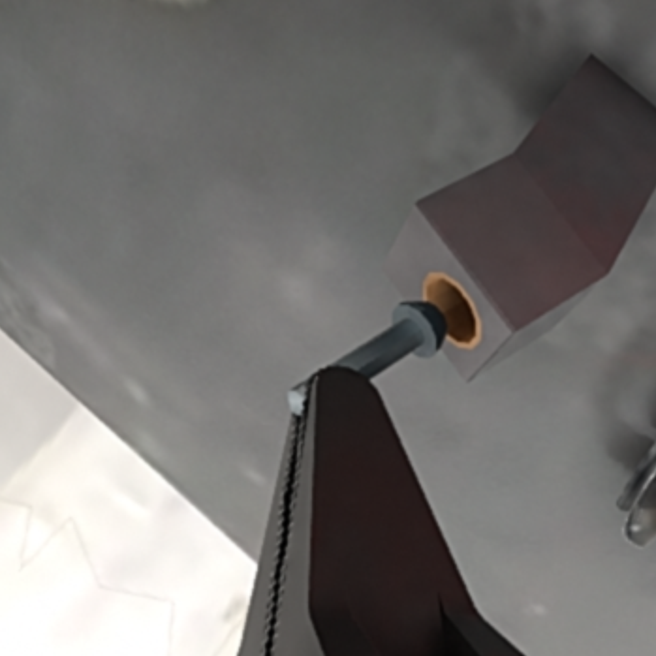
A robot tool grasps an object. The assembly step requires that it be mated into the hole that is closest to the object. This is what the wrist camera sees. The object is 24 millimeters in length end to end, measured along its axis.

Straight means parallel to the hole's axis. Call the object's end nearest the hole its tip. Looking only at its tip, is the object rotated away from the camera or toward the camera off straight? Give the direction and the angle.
Away from the camera, 7°
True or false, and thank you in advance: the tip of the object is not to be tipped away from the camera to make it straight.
True
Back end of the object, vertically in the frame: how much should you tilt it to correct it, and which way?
2°, up
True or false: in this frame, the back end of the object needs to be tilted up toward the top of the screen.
True
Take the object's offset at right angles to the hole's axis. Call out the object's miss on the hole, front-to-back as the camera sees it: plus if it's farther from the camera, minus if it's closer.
-5.3 mm
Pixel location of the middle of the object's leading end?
[434, 318]
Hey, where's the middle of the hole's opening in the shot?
[451, 311]
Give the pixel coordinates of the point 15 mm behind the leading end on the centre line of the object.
[347, 374]
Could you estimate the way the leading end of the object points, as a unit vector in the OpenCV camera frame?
[0.69, -0.48, 0.54]
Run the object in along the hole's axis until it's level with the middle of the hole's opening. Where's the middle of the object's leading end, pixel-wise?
[469, 298]
